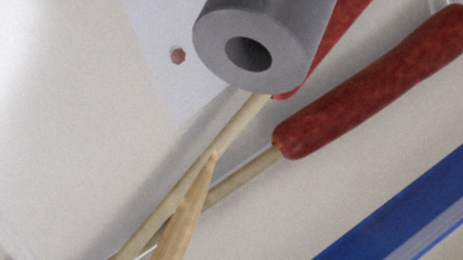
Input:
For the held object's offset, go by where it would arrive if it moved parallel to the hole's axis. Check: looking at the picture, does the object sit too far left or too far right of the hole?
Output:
Too far right
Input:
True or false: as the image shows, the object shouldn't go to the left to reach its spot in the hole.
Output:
False
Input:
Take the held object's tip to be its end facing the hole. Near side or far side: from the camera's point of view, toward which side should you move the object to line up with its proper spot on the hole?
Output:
Far side
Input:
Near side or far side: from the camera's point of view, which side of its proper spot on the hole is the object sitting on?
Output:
Near side
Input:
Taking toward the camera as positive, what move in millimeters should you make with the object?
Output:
-4.6 mm
